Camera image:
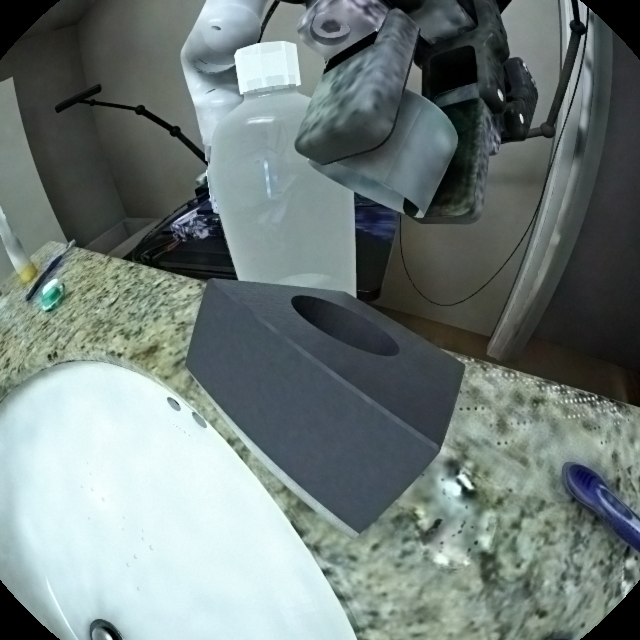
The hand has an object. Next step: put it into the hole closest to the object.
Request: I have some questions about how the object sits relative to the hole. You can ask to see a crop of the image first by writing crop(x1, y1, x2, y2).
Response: crop(80, 30, 470, 420)
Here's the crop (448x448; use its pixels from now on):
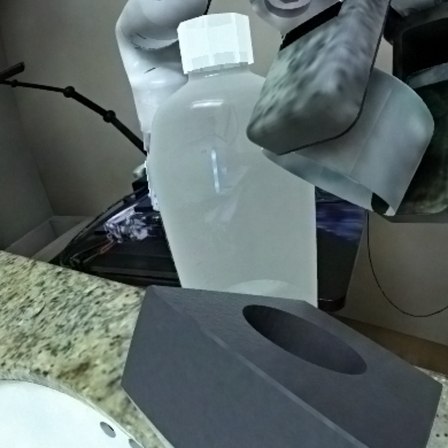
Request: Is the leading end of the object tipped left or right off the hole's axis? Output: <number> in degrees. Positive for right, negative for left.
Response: -1.5
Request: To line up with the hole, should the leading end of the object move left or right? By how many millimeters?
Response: Right, 10.3 mm
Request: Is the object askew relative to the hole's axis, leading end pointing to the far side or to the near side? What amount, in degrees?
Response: Far side, 2.2°
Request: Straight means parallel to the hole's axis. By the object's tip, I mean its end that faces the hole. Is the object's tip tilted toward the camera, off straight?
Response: No.
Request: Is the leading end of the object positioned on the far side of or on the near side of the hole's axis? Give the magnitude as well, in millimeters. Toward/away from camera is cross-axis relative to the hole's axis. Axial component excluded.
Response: Near side, 6.7 mm
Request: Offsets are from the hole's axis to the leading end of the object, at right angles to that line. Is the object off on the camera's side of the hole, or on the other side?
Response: the camera's side
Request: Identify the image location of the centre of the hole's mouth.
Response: [306, 336]
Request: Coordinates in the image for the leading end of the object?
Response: [328, 181]
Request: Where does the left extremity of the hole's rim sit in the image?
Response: [244, 306]
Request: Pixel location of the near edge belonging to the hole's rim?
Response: [301, 358]
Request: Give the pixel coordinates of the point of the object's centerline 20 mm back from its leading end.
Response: [366, 105]
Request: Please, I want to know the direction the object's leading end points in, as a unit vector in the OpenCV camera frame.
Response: [-0.42, 0.85, 0.32]
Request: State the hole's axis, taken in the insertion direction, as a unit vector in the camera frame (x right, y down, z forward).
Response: [-0.41, 0.87, 0.29]
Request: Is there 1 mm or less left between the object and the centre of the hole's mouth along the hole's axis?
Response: No
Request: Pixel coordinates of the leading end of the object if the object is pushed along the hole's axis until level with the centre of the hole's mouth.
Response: [262, 324]
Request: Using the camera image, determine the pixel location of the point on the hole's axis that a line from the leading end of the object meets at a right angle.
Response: [368, 207]
